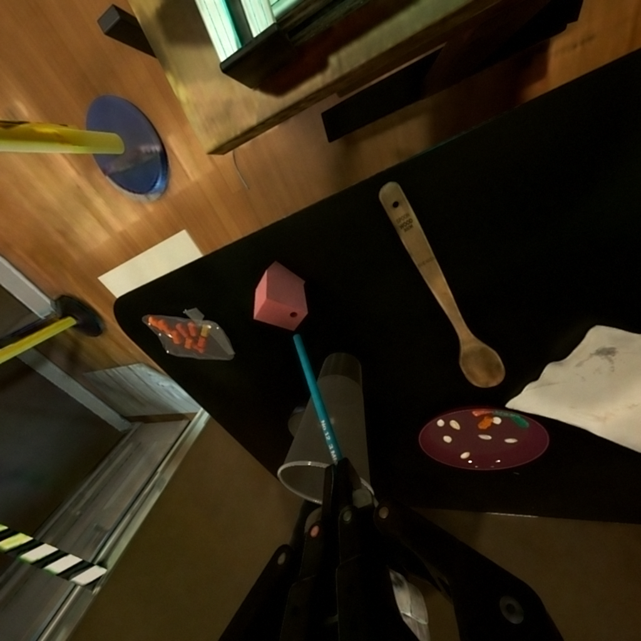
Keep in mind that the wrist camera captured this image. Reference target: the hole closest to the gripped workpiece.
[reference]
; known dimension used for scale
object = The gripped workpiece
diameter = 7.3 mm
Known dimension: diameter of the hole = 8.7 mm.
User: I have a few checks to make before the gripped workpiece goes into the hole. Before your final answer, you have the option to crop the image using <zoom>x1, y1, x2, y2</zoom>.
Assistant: <zoom>240, 300, 340, 400</zoom>
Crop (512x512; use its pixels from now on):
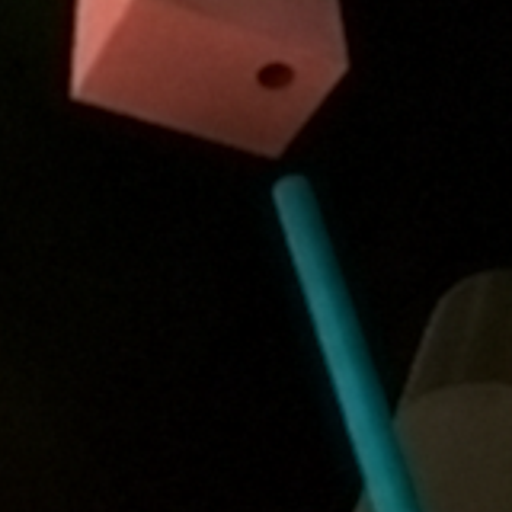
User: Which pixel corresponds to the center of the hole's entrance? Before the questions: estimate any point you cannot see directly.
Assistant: [276, 76]
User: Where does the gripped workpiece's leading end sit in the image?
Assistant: [290, 185]
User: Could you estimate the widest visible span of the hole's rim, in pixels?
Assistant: 40
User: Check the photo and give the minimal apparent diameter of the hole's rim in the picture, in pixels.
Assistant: 28
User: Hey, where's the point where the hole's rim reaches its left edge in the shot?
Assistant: [255, 78]
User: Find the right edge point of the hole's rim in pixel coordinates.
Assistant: [296, 74]
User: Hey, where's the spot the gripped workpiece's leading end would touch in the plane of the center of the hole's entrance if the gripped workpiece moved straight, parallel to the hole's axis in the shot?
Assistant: [280, 80]
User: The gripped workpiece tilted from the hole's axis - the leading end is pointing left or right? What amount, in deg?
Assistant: 10° left
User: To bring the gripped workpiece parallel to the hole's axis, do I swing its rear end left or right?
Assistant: Left
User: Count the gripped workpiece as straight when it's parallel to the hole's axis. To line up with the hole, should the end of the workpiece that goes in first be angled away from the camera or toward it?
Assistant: away
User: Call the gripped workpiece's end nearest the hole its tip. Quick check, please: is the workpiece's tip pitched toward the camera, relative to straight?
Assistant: Yes
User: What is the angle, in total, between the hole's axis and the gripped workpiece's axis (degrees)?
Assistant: 10
